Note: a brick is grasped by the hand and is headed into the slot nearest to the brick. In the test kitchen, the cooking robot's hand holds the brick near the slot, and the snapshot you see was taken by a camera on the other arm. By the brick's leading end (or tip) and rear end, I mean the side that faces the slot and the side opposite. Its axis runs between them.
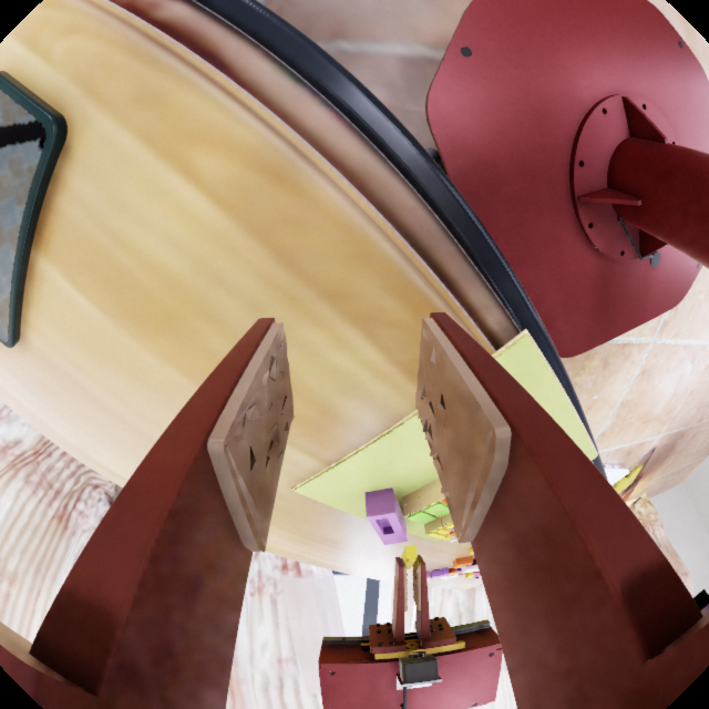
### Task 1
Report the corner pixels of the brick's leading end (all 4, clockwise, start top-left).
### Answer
[405, 546], [415, 545], [410, 556], [400, 557]
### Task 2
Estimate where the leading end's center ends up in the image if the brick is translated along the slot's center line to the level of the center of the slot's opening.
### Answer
[405, 531]
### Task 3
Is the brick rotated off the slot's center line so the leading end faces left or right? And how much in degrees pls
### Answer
0 degrees
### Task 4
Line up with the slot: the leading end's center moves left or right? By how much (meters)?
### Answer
0.015 m left
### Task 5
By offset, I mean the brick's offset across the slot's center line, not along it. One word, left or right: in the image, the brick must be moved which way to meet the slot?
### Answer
left
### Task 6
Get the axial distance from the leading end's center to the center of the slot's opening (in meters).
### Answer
0.018
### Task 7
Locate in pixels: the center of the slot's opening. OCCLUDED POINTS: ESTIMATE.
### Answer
[385, 527]
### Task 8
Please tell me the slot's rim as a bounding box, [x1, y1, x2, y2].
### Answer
[375, 518, 394, 534]
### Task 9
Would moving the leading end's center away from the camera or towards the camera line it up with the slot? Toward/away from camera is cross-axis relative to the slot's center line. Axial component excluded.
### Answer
Towards
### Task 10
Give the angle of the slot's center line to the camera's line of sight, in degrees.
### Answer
68
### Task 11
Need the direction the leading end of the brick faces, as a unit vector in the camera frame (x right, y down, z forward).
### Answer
[-0.03, -0.62, 0.79]
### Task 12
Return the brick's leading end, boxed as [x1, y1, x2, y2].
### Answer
[400, 545, 415, 557]
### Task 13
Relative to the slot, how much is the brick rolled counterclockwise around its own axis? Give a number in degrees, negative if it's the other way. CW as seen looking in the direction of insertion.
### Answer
-15
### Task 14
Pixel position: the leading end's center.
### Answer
[407, 551]
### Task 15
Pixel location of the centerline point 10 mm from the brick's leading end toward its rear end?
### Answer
[409, 563]
